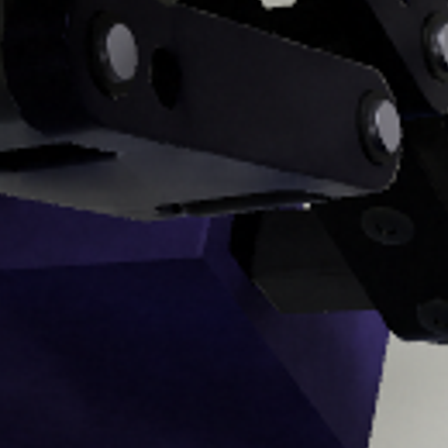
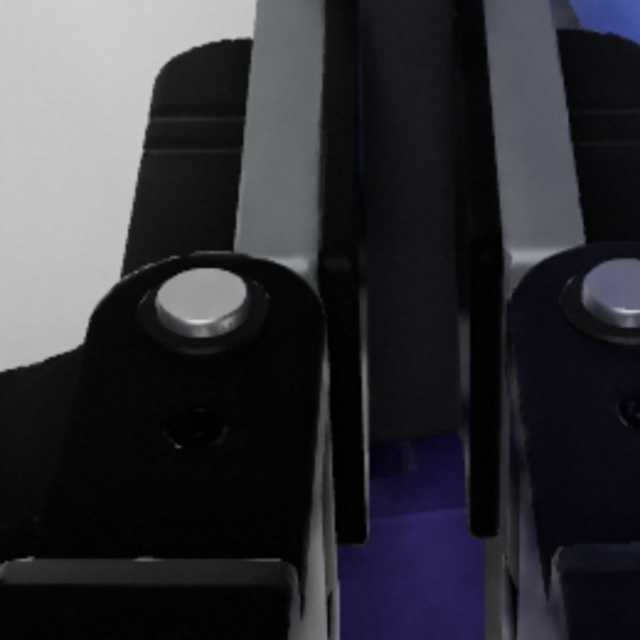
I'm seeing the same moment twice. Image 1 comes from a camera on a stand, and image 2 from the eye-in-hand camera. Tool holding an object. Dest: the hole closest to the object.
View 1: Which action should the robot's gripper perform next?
Shift the object 3.7 mm up in the image and 3.5 mm away from the camera. Then slide it straight in.
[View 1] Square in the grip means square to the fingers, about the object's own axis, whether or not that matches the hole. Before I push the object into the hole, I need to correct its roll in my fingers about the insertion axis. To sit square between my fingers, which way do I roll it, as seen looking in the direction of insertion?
Clockwise
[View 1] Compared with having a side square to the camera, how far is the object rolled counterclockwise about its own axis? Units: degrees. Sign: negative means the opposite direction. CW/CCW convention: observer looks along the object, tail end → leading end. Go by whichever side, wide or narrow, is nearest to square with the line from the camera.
-32
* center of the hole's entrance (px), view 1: (254, 229)
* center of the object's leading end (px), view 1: (269, 262)
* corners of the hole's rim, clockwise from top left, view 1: (245, 159), (281, 211), (263, 299), (226, 248)
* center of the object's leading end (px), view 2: (401, 410)
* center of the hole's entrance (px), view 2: (338, 443)
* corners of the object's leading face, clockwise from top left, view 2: (339, 387), (443, 373), (466, 434), (358, 450)
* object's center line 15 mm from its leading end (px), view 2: (396, 248)
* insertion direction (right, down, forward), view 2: [0.01, 0.87, 0.49]
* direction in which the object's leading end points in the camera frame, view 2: [0.02, 0.87, 0.50]
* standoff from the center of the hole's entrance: 3.0 mm
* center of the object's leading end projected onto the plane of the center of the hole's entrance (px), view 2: (402, 442)
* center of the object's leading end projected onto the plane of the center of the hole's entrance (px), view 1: (243, 264)
